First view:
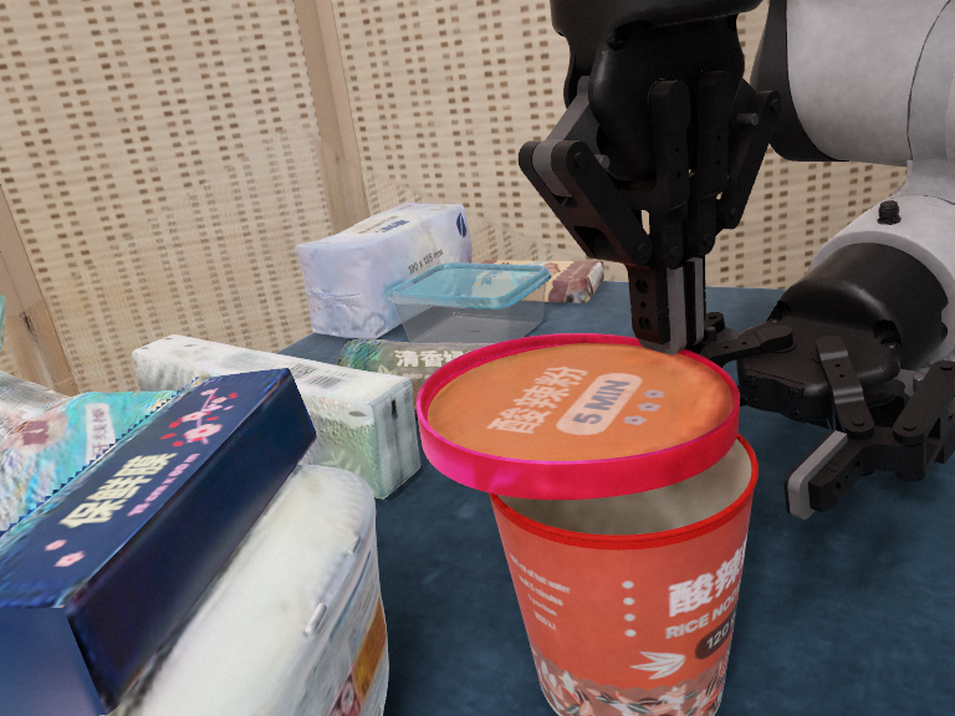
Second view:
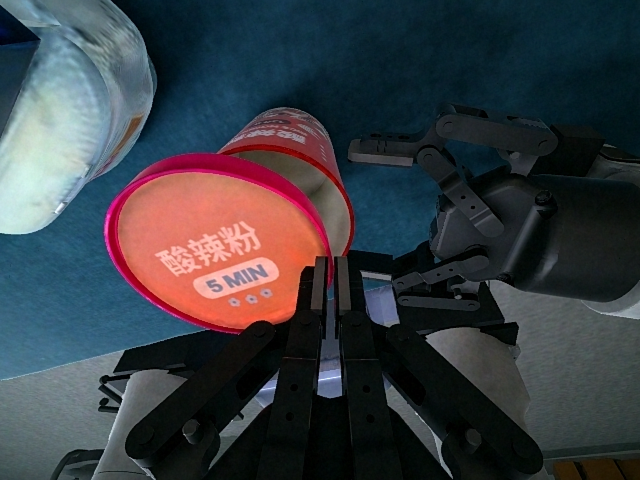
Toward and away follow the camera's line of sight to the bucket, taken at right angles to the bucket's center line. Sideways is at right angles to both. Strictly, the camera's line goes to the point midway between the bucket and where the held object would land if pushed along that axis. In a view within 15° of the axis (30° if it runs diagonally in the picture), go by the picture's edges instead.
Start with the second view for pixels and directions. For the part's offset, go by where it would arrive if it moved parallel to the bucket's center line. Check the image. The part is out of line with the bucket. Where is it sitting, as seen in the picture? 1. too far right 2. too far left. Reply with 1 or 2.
2

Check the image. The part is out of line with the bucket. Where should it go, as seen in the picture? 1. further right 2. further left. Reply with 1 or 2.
1
